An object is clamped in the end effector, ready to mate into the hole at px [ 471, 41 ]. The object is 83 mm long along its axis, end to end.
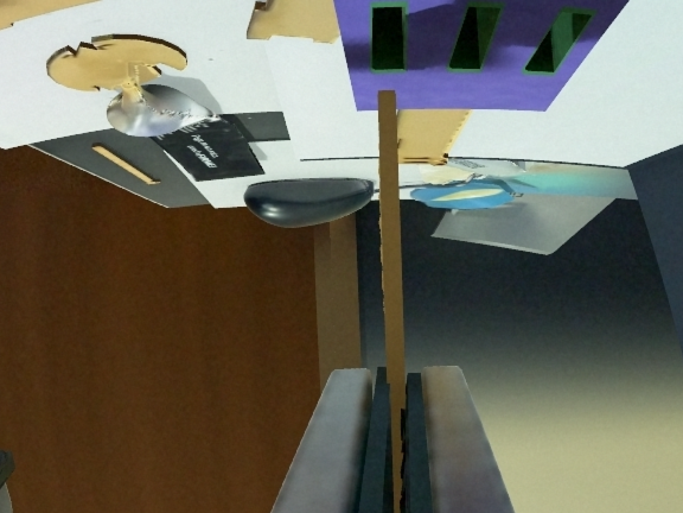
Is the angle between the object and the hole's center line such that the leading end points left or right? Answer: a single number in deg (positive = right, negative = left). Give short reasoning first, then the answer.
Leading end at (386, 101)
50 mm back along its center line: (396, 420)
If it were straight, that would be at (396, 420)
The difference has a component of 0.4 px right
At about 6.48 px/mm, that's 0.4 / 6.48 = 0.1 mm
Its back end leans asin(0.1 / 50) = 0° that way
Final answer: 0
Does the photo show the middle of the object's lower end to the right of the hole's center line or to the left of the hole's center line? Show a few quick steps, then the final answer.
Leading end at (386, 101), hole at (471, 41)
Gap along the axis ≈ 8.8 mm
Pushed straight in, it lands at (385, 51)
Its miss has a component of 87.3 px left
Scale that way ≈ 6.55 px/mm
Offset = 87.3 / 6.55 = 13.3 mm
Final answer: left
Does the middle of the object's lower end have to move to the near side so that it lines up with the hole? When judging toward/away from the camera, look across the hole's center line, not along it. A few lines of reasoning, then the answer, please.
Leading end at (386, 101), hole at (471, 41)
Gap along the axis ≈ 8.8 mm
Pushed straight in, it lands at (385, 51)
Its miss has a component of 7.7 px to the far side
Scale that way ≈ 2.55 px/mm
Offset = 7.7 / 2.55 = 3.0 mm
Final answer: yes
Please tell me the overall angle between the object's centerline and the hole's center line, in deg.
0
